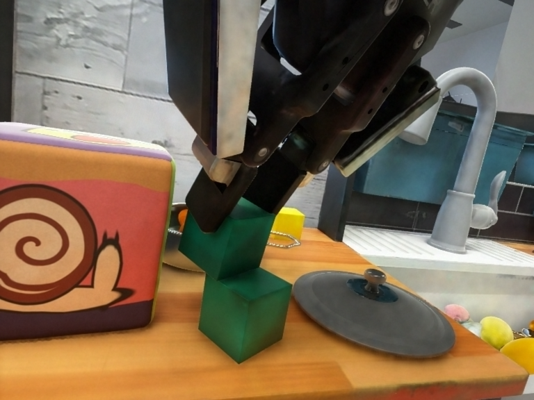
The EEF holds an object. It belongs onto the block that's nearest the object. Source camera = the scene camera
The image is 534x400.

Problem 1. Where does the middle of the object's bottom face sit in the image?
(219, 259)
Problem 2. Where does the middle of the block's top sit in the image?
(249, 278)
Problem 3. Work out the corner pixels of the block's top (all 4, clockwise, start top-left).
(205, 272), (250, 261), (293, 284), (249, 301)
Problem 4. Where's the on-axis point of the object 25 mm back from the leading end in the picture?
(232, 213)
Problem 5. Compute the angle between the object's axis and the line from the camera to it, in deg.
62°
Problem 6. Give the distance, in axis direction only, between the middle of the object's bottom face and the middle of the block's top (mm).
3 mm
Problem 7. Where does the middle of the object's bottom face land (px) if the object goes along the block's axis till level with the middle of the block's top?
(218, 265)
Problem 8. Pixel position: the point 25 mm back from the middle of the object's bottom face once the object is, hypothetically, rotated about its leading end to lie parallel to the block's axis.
(226, 210)
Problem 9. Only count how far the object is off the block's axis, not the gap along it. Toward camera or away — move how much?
10 mm toward the camera.
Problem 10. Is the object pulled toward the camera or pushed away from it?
pushed
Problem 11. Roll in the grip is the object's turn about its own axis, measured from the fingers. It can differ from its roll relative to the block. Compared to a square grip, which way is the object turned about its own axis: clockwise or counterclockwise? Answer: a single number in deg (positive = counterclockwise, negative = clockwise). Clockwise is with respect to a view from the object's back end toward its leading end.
5
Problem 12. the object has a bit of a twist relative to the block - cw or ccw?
ccw
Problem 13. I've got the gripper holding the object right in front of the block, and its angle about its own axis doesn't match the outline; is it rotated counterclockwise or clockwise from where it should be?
It's rotated 4° counterclockwise from where it should be.
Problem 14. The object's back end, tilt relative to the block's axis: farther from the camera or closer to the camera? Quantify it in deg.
closer, 6°
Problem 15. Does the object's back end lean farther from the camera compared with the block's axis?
no
